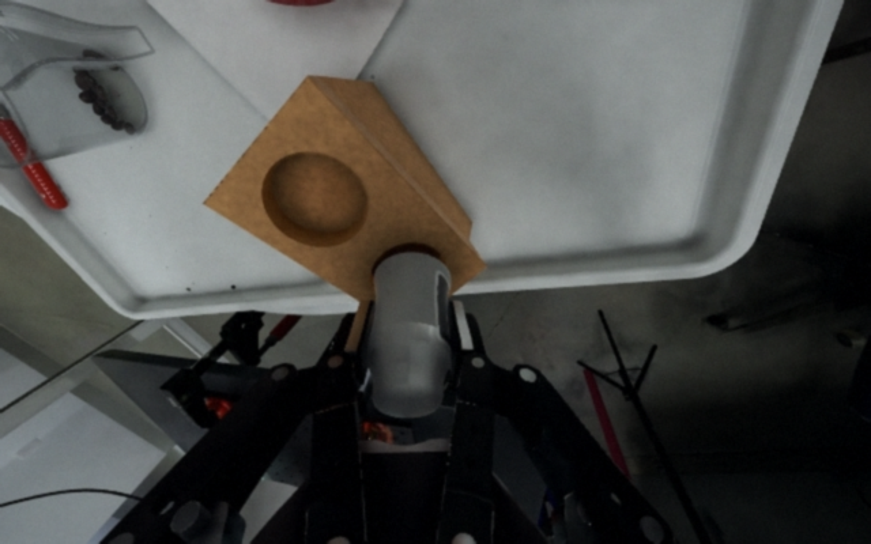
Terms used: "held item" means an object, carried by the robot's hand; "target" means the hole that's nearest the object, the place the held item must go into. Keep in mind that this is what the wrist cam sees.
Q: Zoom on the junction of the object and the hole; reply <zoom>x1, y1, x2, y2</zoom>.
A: <zoom>270, 160, 540, 430</zoom>
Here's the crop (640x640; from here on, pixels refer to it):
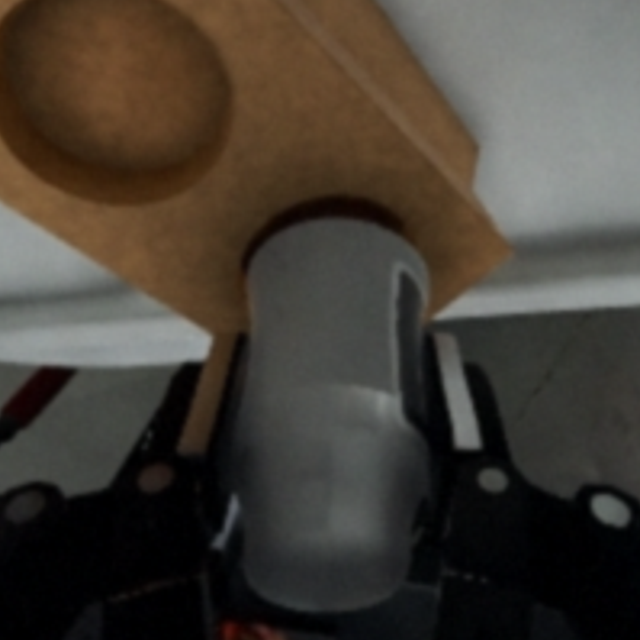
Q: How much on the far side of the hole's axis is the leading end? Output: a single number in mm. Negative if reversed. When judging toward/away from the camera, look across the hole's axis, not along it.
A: -2.1
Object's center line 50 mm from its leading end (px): (330, 475)
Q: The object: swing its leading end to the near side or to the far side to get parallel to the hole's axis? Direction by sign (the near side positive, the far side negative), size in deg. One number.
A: -7
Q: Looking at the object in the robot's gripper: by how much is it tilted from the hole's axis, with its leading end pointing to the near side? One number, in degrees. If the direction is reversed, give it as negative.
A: 7
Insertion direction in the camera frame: [-0.22, -0.56, 0.80]
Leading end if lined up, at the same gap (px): (336, 293)
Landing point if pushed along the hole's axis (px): (334, 269)
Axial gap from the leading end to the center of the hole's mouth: 7.1 mm
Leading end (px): (338, 285)
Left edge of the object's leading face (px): (250, 295)
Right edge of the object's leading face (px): (428, 275)
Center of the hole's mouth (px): (332, 276)
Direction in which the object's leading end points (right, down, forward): [-0.03, -0.69, 0.72]
